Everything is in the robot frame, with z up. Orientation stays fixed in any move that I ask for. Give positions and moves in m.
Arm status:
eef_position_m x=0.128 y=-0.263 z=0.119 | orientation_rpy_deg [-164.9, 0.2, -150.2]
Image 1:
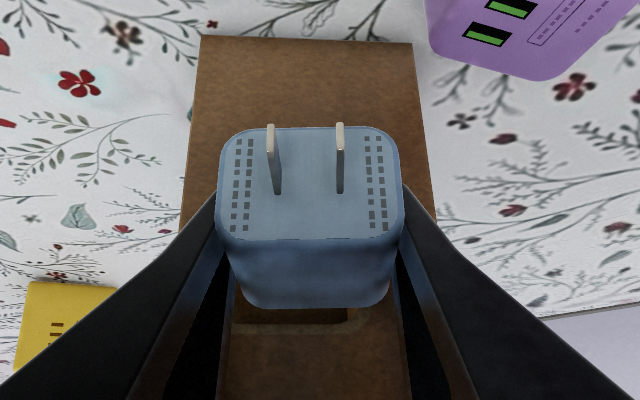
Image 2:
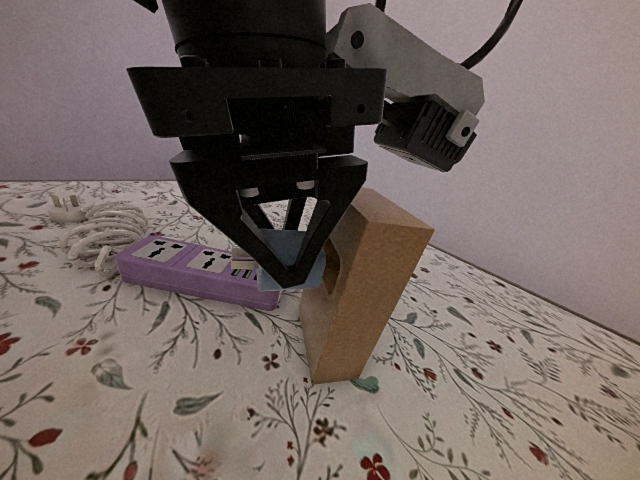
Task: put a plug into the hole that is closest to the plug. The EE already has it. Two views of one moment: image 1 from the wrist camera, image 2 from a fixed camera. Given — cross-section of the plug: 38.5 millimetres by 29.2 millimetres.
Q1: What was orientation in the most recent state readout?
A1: [-164.9, 0.2, -150.2]
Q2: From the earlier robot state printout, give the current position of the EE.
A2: x=0.128 y=-0.263 z=0.119
